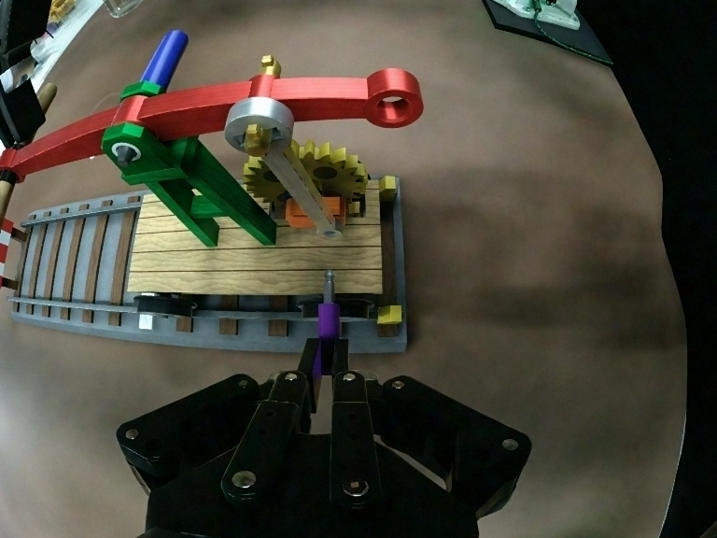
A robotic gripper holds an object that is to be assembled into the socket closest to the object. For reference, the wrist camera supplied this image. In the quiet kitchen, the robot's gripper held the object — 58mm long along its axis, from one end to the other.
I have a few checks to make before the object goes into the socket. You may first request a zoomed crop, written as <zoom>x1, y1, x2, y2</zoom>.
<zoom>280, 210, 390, 320</zoom>
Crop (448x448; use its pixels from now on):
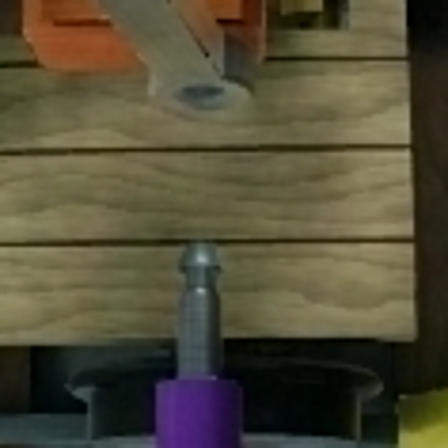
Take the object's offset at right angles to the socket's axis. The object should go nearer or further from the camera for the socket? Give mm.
Nearer, 3.1 mm.
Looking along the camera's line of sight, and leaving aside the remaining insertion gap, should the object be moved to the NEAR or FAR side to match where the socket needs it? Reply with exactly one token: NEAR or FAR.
NEAR
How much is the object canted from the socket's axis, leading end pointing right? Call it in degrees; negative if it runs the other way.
0
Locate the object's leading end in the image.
[201, 245]
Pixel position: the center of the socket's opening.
[201, 94]
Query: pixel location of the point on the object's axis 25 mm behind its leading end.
[199, 424]
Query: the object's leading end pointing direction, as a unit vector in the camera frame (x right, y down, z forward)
[-0.02, -0.95, 0.31]
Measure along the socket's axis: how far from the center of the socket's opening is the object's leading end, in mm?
20.9 mm
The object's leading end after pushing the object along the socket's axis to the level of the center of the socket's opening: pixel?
[202, 102]
